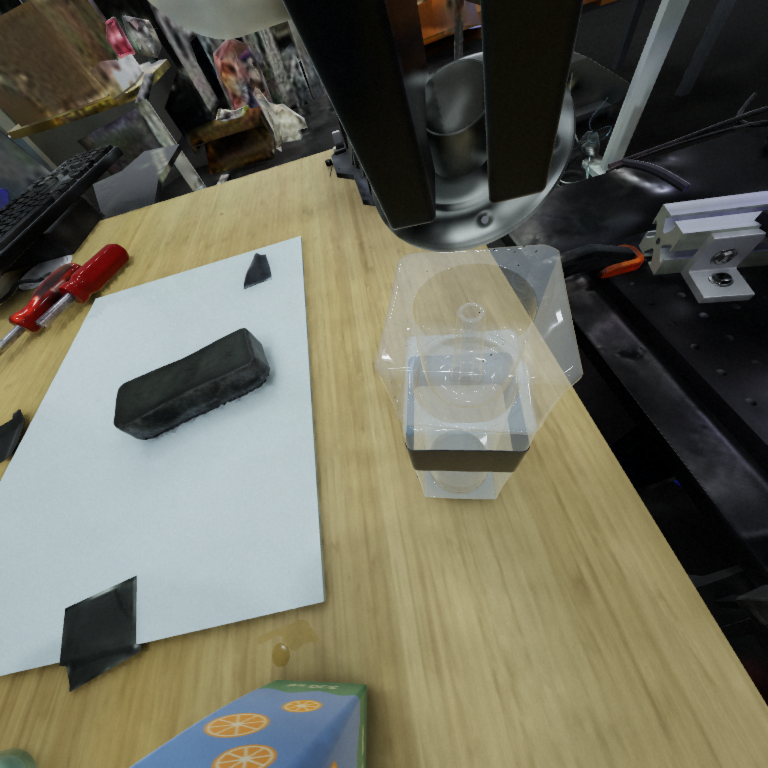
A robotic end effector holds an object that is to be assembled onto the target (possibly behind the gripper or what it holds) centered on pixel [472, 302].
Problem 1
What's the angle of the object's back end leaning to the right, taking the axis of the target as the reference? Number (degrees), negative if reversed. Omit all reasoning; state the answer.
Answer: -6
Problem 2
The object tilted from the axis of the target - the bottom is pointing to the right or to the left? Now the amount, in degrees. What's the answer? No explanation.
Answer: Right, 6°
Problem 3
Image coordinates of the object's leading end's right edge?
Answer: [574, 132]
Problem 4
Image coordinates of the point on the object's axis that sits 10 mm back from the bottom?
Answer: [454, 97]
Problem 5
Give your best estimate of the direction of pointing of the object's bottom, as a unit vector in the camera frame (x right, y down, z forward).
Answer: [0.35, 0.04, 0.94]
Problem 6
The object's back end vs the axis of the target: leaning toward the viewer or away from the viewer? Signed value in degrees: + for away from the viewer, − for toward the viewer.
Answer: -29
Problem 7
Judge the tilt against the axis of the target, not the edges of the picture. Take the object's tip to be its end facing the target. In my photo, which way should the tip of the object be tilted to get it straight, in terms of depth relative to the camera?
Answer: Toward the camera
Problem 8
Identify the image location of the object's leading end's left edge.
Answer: [372, 175]
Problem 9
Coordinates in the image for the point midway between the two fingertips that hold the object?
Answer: [460, 146]
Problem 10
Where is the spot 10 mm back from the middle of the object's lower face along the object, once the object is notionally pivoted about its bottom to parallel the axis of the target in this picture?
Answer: [464, 69]
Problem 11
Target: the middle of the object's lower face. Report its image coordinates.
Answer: [461, 156]
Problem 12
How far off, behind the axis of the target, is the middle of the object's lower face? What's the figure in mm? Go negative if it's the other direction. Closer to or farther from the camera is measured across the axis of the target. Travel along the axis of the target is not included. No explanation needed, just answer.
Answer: -2.7
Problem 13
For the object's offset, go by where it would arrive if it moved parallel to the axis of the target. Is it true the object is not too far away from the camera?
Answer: Yes
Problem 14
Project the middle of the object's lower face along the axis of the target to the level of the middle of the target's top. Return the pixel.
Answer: [457, 309]
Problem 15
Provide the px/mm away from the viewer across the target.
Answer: 2.7
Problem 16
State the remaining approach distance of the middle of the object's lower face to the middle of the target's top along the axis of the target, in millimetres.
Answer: 34.5 mm
